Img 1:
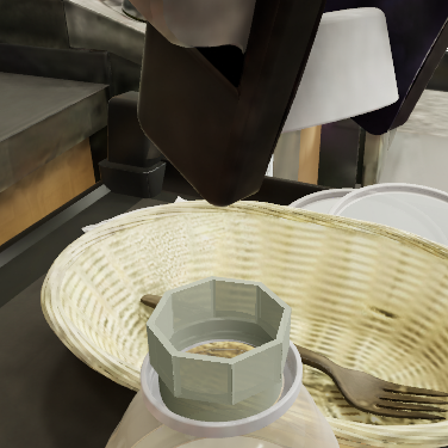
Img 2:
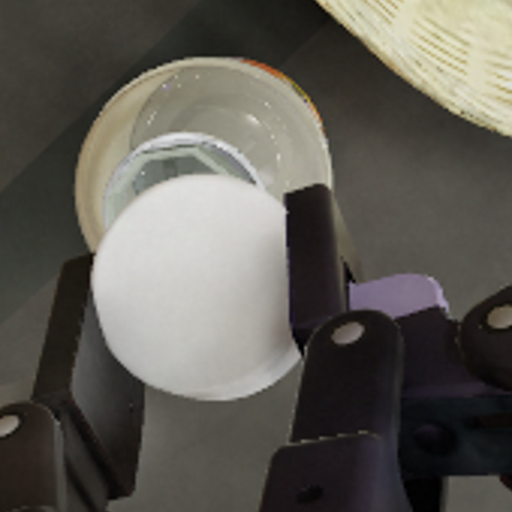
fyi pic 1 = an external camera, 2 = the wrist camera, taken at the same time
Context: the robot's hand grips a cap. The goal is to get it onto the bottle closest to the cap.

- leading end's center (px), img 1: (294, 120)
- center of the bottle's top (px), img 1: (220, 315)
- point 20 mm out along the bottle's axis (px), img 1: (217, 226)
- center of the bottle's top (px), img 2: (175, 219)
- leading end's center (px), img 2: (216, 293)
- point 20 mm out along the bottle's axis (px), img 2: (161, 235)
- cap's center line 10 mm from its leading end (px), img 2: (203, 285)
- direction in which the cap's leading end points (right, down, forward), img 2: [0.19, 0.38, 0.91]
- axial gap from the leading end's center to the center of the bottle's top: 40 mm
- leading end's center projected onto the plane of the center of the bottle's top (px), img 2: (235, 251)
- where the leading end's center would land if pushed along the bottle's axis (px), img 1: (286, 316)
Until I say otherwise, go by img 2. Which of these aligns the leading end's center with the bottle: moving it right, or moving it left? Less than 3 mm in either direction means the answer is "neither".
left
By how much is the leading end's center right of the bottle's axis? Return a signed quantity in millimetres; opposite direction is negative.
12
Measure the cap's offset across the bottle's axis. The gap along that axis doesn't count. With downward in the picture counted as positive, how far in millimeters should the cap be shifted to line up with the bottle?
-6 mm
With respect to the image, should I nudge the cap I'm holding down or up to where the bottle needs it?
up
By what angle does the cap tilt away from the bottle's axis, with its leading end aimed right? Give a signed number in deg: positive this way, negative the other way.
6.0
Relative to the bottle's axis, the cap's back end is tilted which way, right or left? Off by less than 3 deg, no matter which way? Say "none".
left
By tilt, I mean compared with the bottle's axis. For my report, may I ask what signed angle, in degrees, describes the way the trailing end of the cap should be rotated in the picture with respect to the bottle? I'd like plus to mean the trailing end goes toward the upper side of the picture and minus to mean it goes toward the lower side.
-19.0°
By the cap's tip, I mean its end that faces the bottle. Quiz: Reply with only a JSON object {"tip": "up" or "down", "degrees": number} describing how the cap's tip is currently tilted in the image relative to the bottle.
{"tip": "down", "degrees": 19.0}
